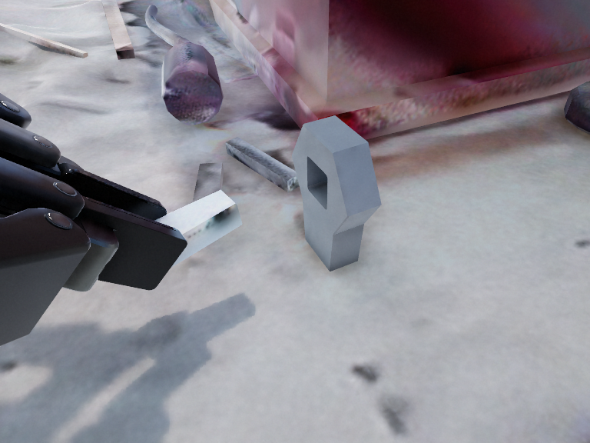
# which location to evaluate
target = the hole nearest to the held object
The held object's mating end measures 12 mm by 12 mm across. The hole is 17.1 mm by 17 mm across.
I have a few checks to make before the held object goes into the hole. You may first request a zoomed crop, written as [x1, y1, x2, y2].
[110, 80, 350, 320]
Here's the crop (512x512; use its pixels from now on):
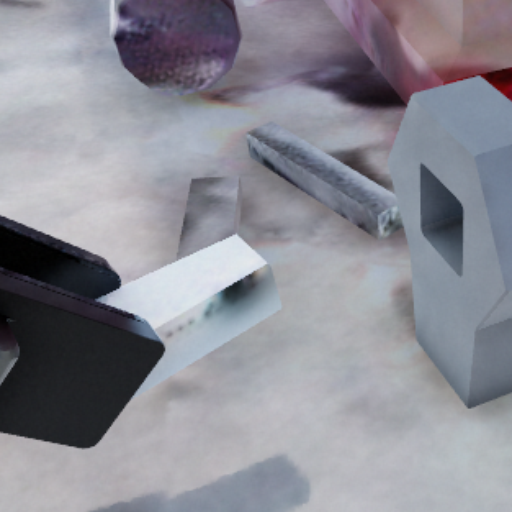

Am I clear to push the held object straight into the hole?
No. Tilt the held object's tail end 10° toward the top of the picture, pivoting on its leading end. Roll it 3° counterclockwise, as seen from its tail end. Then slide it straight in.

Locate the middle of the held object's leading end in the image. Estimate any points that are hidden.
(262, 270)

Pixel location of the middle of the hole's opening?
(440, 219)

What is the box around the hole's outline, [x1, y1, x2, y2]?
[419, 159, 463, 280]

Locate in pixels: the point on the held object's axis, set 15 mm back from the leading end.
(185, 310)

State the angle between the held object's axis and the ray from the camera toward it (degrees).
77

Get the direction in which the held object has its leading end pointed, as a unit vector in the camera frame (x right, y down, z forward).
[0.82, -0.47, 0.33]

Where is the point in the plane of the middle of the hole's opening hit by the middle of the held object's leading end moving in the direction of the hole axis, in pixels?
(442, 212)

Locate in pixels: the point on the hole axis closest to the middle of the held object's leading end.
(262, 277)
